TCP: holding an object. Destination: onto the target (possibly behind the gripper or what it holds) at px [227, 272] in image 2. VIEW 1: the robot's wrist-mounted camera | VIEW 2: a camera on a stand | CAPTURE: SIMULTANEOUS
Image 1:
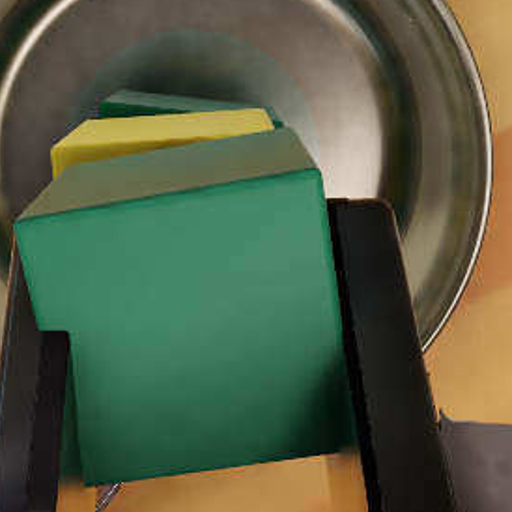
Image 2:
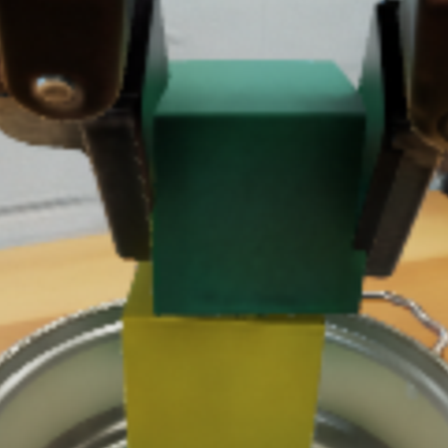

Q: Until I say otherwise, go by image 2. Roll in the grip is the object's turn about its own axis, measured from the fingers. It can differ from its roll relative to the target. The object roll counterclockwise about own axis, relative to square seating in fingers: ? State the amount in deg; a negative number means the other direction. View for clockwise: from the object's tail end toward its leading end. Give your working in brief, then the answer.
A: Across its leading end, its midline runs from x=154, y=269 to x=342, y=267
Square in the fingers, that would run from x=154, y=263 to x=343, y=272
So it's rolled about 7° counterclockwise
So: 7

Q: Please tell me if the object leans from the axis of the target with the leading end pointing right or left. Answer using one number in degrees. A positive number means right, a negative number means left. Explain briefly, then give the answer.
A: Leading end at x=249, y=268
20 mm back along its center line: x=252, y=144
If it were straight, that would be at x=253, y=143
The difference has a component of 0.5 px left
At about 7.01 px/mm, that's 0.5 / 7.01 = 0.1 mm
Its tail end leans asin(0.1 / 20) = 0° that way
So: 0

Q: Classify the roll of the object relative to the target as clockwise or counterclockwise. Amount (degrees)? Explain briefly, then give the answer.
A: Across its leading end, its midline runs from x=154, y=269 to x=342, y=267
Matched to the target, that would run from x=154, y=264 to x=343, y=272
So it's rolled about 6° counterclockwise
So: 6° counterclockwise

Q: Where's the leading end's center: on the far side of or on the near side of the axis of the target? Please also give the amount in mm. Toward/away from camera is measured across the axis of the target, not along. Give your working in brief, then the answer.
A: Image 2: leading end at x=249, y=268, target at x=227, y=272
Image 1: leading end at x=196, y=256, target at x=171, y=251
Let g be the gap along the axis, d the offset away from image 2's camera, and s the offset to the right in image 2
s ≈ 3.3 mm
In image 2 it looks 0.8 mm out along the axis: 0.89 g + 0.46 d - 0.01 s = 0.8
In image 1 it looks 0.1 mm out along the axis: 0.26 g - 0.93 d - 0.25 s = 0.1
Solving: g = 1.3 mm, d = -0.6 mm
So: 0.6 mm to the near side
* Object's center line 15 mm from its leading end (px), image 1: x=194, y=293
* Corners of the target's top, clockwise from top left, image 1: x=47, y=146, x=280, y=130, x=287, y=350, x=72, y=360
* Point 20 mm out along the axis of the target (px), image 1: x=162, y=299
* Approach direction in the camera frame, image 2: [0.04, 0.85, 0.53]
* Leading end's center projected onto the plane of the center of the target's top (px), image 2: x=248, y=275
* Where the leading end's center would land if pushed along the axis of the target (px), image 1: x=197, y=254
